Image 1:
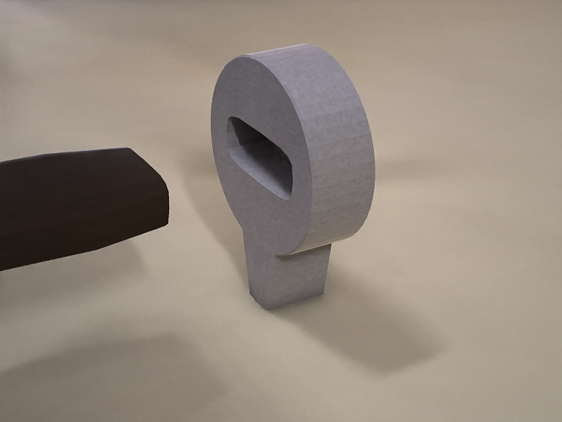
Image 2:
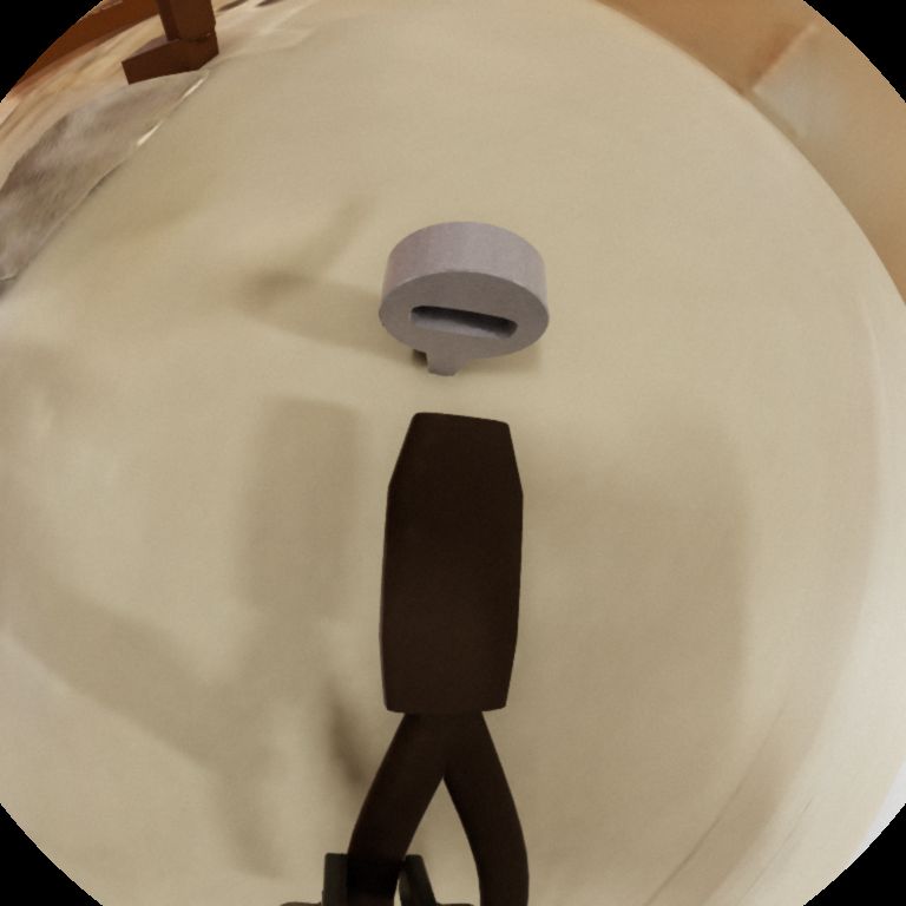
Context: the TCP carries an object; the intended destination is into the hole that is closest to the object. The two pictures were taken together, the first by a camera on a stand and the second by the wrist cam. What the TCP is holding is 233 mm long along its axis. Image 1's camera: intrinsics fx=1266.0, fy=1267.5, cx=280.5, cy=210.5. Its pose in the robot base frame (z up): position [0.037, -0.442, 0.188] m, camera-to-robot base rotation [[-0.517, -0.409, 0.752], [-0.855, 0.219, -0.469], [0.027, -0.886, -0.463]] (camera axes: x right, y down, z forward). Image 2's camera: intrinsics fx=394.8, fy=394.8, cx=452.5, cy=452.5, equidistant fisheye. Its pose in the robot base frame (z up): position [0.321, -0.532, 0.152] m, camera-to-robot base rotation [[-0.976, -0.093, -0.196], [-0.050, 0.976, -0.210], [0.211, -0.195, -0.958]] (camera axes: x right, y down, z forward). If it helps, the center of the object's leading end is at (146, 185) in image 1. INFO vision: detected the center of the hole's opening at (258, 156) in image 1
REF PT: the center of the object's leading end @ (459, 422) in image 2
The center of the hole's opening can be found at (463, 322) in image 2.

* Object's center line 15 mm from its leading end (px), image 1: (91, 196)
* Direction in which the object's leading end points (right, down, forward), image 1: [0.84, -0.20, 0.50]
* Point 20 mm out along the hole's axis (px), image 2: (461, 380)
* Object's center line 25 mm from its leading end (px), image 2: (457, 508)
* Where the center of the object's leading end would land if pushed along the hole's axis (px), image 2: (463, 323)
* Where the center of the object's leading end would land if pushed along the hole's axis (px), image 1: (258, 158)
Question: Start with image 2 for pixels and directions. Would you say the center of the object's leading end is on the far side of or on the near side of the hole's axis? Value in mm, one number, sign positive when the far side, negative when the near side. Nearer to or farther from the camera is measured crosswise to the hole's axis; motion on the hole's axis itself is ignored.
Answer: 0.6
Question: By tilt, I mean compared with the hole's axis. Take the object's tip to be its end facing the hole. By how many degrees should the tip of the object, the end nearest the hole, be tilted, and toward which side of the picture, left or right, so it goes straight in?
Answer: 2° to the right
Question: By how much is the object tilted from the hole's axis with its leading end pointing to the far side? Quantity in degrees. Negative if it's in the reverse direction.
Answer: 1
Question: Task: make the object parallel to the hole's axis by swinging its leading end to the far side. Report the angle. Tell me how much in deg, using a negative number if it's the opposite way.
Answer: -1
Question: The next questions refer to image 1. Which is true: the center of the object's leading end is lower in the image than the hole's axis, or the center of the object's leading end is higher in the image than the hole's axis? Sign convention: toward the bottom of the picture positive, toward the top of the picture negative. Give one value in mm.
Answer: 0.6
